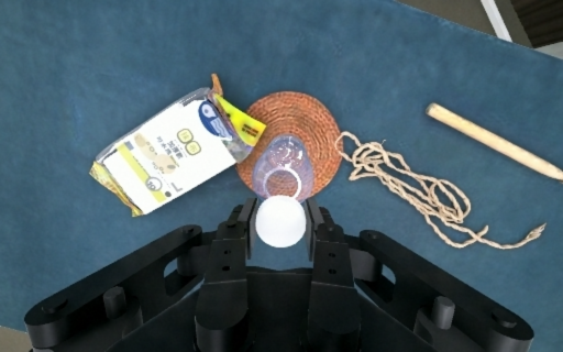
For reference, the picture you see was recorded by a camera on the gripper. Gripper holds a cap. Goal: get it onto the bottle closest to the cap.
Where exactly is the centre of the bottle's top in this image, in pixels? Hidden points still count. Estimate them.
[282, 185]

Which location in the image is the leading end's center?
[281, 217]

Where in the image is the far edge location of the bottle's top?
[280, 203]

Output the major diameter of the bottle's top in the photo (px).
39 px

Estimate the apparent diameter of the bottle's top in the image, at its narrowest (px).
37 px

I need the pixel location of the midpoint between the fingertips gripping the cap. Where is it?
[281, 216]

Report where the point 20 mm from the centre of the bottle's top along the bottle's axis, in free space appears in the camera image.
[281, 193]

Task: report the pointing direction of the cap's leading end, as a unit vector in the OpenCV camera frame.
[0.01, -0.26, 0.97]

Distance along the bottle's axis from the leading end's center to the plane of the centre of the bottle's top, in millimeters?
Unclear at this size: roughly 33 to 53 mm. A closer look would help.

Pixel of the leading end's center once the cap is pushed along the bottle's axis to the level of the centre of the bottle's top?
[282, 197]

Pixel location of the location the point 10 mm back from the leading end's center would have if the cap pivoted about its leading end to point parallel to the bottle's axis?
[280, 225]

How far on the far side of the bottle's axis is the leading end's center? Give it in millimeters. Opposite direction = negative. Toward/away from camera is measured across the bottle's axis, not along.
10

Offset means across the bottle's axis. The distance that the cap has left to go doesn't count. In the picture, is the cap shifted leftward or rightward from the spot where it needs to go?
It's shifted rightward.

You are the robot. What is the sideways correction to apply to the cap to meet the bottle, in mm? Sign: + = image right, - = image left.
-2 mm
